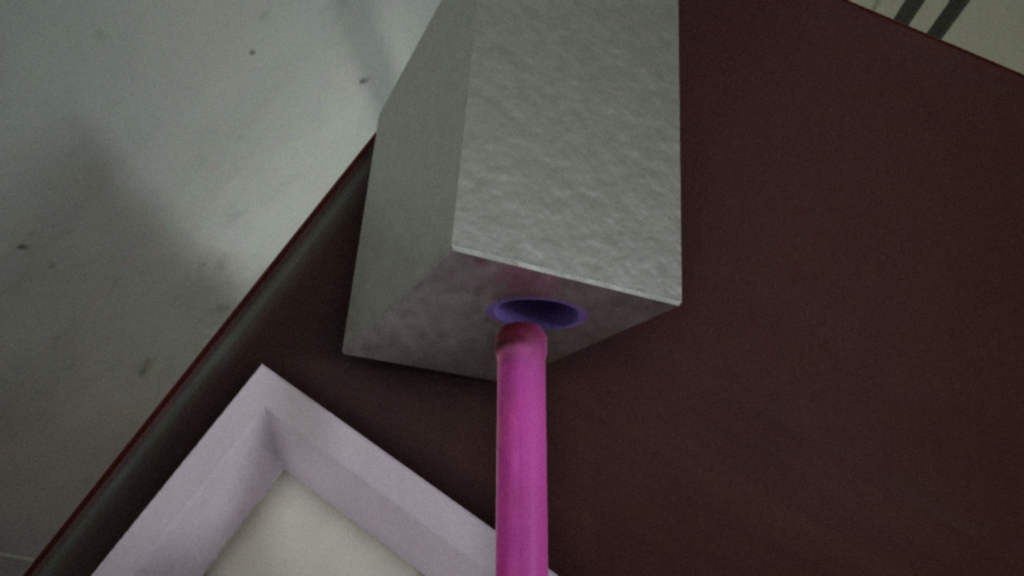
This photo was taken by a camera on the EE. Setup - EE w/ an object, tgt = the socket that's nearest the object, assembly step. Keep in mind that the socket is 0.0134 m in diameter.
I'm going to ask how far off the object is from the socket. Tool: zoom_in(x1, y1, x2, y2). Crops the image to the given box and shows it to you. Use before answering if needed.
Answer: zoom_in(430, 250, 710, 530)
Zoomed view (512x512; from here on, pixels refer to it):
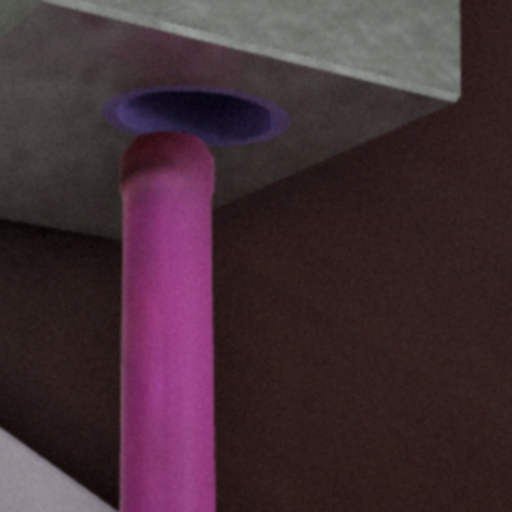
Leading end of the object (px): (166, 142)
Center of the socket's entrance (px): (195, 118)
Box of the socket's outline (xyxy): [116, 90, 274, 142]
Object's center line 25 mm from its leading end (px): (167, 454)
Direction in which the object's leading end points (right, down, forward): [0.00, -0.93, 0.36]
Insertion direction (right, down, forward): [0.07, -0.93, 0.35]
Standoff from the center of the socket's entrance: 3 mm
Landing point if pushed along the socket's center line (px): (169, 108)
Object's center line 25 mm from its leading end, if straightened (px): (145, 453)

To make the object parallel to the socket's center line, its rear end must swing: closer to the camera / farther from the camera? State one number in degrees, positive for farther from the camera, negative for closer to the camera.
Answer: 0

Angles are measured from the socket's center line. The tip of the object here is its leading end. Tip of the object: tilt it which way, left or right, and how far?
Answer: 4° to the right

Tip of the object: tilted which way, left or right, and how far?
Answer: 4° to the left

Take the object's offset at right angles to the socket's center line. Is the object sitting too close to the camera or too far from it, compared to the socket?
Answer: Too close

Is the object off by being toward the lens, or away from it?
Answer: Toward the lens, 2 mm.
